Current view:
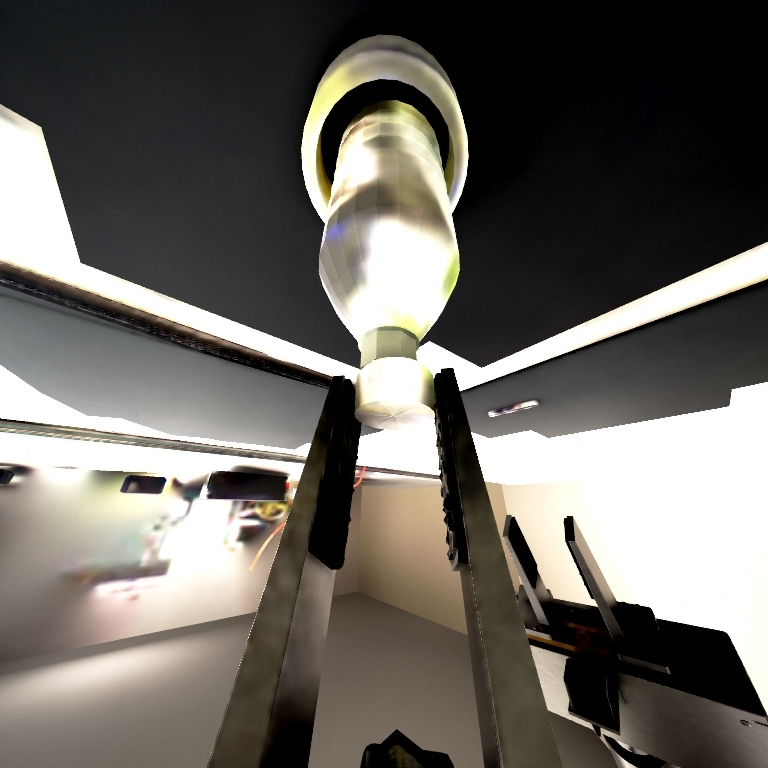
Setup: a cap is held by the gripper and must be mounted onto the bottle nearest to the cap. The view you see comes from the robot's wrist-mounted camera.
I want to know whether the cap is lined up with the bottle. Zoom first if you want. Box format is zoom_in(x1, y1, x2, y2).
zoom_in(330, 330, 450, 450)
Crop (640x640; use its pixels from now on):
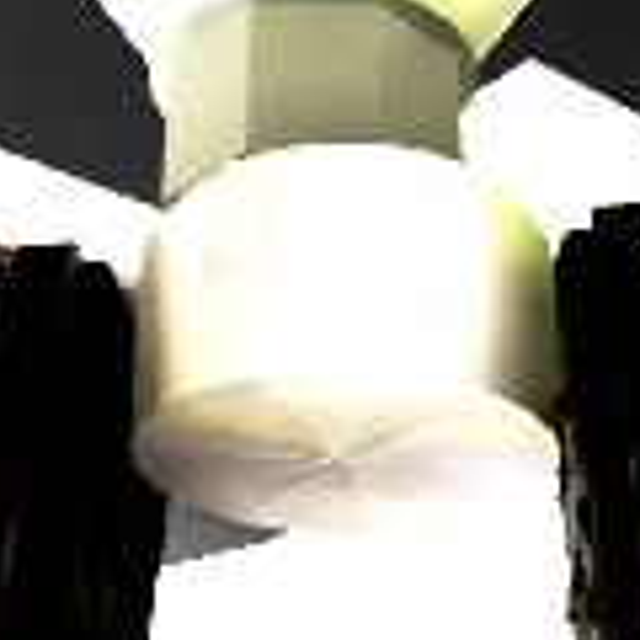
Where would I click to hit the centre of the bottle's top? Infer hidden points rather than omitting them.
(314, 230)
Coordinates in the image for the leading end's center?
(346, 249)
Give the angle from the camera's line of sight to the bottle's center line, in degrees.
61°
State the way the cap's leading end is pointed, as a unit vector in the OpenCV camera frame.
[0.03, -0.87, 0.49]
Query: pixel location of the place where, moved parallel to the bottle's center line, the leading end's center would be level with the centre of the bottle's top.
(346, 207)
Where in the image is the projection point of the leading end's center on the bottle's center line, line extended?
(314, 271)
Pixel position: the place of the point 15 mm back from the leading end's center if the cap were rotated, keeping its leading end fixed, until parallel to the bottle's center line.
(349, 447)
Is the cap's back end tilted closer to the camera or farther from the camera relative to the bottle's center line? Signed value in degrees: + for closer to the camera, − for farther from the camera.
3
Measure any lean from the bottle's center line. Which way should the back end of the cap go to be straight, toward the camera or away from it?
Away from the camera, by 3°.
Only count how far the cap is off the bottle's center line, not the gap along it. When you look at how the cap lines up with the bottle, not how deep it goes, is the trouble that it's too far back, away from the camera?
No
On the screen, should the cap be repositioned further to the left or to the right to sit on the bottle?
It should be repositioned further to the left.
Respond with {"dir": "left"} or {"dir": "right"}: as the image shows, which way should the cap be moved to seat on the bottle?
{"dir": "left"}
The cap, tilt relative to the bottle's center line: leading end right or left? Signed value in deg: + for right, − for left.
1
